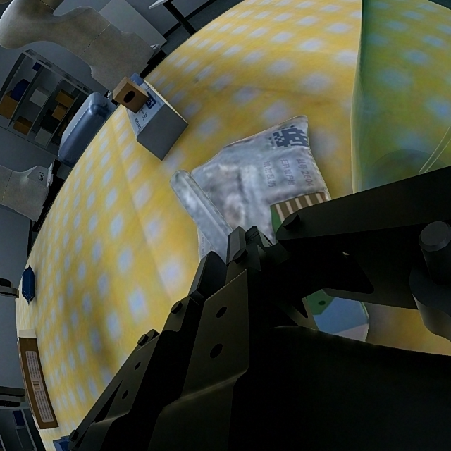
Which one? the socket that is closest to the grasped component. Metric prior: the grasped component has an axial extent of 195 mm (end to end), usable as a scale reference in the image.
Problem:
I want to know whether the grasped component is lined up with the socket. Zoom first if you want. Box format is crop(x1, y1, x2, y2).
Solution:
crop(50, 60, 240, 250)
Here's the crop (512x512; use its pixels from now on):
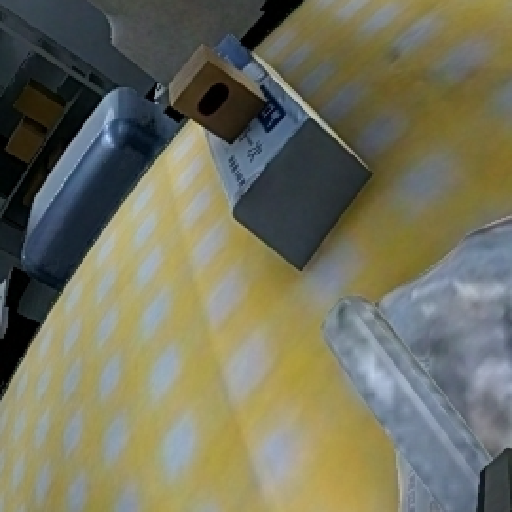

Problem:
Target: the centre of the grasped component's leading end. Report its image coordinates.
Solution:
[337, 304]

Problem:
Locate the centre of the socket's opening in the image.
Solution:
[213, 99]

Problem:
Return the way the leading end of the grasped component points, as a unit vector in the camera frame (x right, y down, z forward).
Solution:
[-0.55, -0.77, 0.31]

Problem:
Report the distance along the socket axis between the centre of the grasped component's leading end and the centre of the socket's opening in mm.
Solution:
Unclear from this far: probably 145 to 176 mm. A closer look would settle it.

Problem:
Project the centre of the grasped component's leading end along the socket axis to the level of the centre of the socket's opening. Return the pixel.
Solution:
[235, 90]

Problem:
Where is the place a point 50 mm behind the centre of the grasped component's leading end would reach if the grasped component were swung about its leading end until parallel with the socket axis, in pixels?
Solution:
[419, 469]

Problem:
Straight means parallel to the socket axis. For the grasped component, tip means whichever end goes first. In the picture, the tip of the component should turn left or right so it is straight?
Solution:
right

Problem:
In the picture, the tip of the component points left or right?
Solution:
left

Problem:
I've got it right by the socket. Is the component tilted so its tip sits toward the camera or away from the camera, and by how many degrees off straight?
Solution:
Tip toward the camera, 12°

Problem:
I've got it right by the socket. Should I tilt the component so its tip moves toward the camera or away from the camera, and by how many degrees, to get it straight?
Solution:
Tip away from the camera, 12°

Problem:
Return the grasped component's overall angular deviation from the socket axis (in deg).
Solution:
14°
